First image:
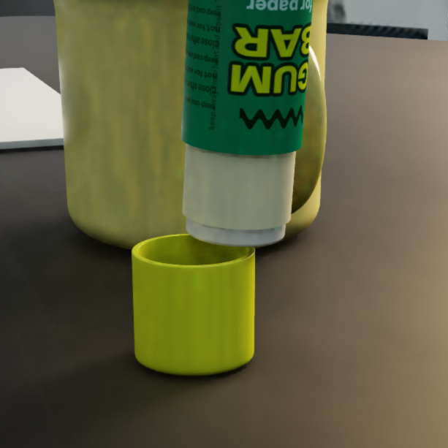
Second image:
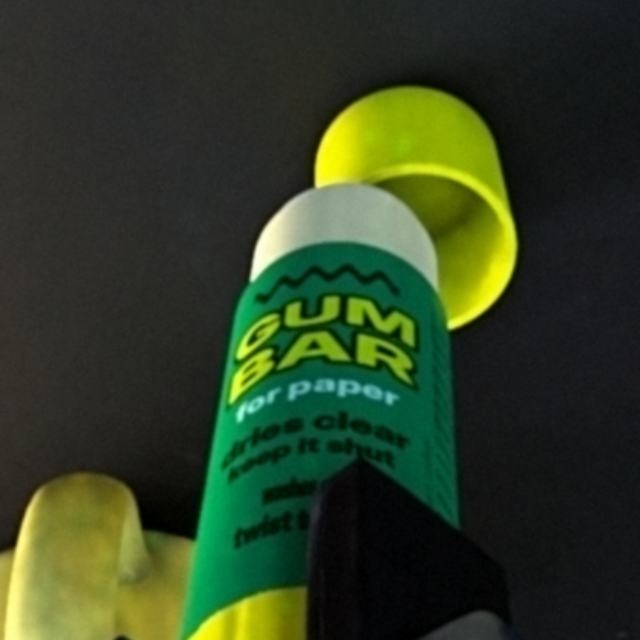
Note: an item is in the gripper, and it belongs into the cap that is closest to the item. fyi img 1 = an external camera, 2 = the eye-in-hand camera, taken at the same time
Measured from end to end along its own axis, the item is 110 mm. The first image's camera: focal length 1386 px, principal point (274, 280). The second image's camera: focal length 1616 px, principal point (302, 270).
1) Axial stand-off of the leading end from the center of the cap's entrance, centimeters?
0.3 cm

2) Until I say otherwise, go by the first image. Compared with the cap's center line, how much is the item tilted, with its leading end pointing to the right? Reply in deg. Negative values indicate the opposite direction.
-4

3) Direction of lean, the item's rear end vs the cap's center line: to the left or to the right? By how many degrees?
right, 4 degrees

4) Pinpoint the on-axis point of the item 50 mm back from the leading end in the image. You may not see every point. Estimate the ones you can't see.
(248, 33)

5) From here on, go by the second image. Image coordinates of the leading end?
(346, 254)

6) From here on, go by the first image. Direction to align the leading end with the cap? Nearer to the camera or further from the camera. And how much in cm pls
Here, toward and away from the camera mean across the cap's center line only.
nearer, 0.3 cm

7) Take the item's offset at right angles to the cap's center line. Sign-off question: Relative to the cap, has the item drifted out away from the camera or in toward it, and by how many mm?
Out away from the camera, 3 mm

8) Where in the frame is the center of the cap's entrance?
(193, 249)

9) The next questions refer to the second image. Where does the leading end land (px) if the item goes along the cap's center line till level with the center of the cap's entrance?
(346, 243)

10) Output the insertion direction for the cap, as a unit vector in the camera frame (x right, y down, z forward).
[0.00, -0.53, 0.85]

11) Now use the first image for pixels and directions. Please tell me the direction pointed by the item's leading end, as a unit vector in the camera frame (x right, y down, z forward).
[-0.07, 0.95, 0.31]

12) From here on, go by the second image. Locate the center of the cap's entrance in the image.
(416, 252)

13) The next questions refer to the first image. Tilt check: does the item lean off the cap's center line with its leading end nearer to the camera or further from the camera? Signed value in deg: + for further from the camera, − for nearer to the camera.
1

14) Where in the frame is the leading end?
(235, 233)

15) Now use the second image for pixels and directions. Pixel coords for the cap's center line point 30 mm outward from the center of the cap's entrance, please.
(428, 366)

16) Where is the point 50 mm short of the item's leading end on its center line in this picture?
(334, 447)

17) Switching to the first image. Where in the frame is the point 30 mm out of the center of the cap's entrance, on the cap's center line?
(192, 130)

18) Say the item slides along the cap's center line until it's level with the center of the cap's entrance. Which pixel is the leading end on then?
(235, 246)
